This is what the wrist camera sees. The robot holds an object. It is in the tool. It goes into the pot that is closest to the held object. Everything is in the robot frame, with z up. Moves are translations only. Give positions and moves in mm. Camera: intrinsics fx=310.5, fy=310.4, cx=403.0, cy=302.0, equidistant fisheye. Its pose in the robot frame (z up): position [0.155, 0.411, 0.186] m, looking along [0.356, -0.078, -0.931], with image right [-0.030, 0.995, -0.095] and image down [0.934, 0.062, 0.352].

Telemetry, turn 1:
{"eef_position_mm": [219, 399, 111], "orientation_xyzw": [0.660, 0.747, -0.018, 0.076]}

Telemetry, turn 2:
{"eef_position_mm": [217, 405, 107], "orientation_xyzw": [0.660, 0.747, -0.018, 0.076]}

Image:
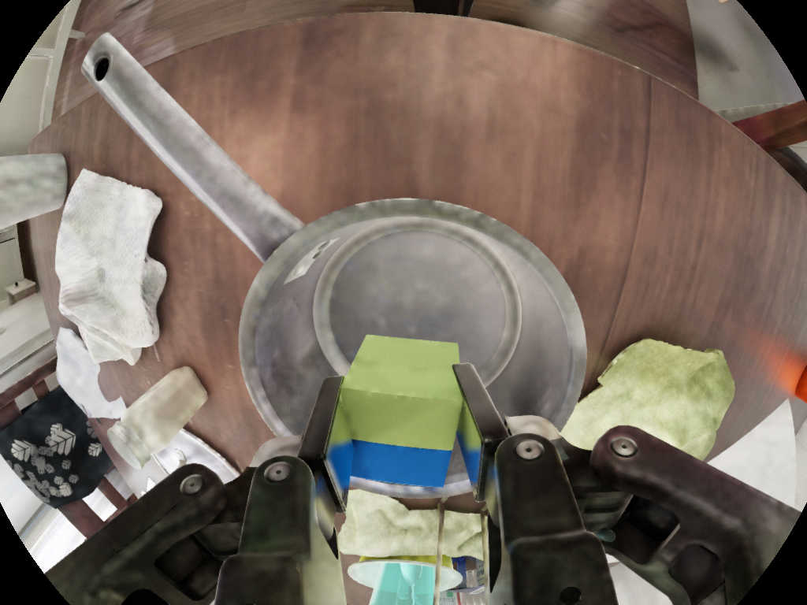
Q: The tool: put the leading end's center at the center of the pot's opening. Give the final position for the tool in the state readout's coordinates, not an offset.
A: [227, 404, 100]
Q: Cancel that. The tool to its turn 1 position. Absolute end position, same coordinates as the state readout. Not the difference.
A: [219, 399, 111]
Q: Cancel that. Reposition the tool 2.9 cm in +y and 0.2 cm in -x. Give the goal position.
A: [215, 434, 107]
